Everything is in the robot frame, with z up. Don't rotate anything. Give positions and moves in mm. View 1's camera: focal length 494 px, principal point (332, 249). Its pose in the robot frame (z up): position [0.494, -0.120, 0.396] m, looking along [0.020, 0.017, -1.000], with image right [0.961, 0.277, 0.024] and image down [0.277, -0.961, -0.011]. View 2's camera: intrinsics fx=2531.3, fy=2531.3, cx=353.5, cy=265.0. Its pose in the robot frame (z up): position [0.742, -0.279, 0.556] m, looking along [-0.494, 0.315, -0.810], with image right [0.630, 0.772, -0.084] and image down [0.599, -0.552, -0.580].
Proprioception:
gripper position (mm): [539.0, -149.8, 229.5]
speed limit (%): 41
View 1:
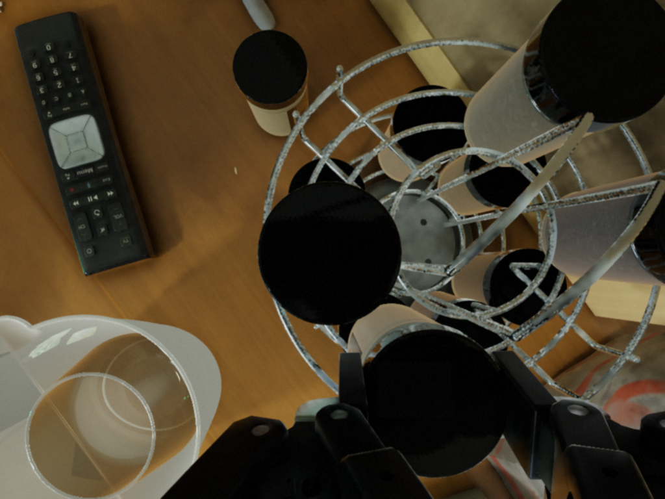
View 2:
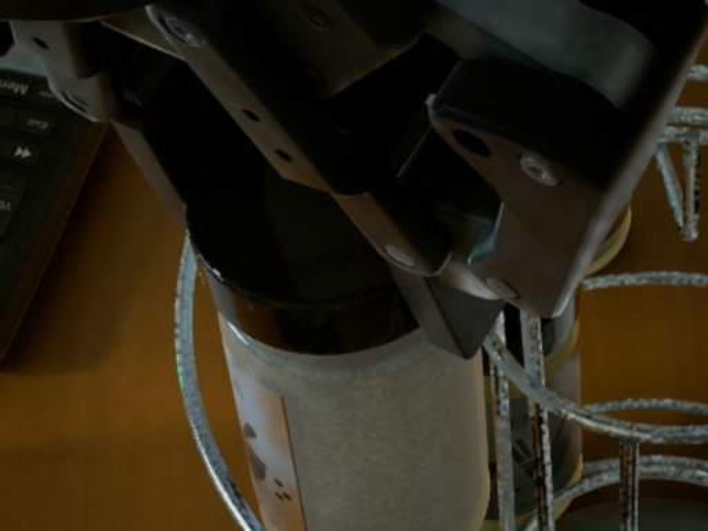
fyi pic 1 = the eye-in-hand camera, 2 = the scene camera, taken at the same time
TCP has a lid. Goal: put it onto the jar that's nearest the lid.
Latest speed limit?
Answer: 41%

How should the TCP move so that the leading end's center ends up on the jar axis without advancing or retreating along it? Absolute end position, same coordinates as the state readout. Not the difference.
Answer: [538.6, -149.5, 229.5]

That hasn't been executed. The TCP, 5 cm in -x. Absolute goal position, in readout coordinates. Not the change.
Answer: [489.0, -149.8, 229.5]
